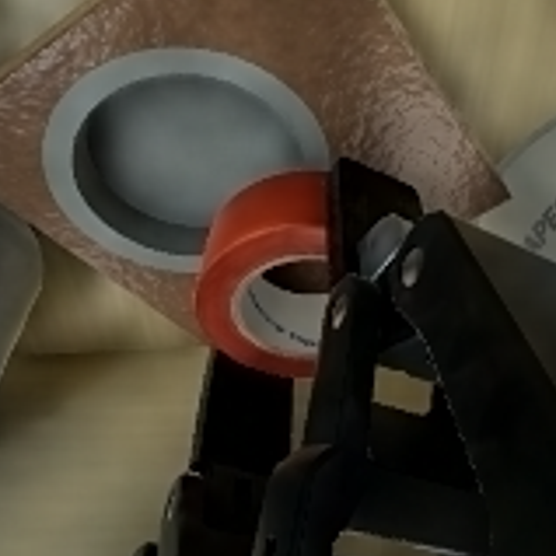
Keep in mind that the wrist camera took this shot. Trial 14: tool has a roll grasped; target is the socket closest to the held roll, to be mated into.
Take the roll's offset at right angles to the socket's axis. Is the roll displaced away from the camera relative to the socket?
Yes

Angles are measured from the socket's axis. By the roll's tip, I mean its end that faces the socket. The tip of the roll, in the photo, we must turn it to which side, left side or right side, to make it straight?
left

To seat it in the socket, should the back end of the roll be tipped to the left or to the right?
right
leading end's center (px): (311, 251)
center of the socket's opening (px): (192, 174)
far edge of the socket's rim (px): (195, 256)
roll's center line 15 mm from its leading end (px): (310, 297)
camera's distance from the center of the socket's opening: 14.0 cm
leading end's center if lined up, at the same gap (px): (190, 187)
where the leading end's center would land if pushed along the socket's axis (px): (310, 238)
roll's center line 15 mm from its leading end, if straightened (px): (314, 297)
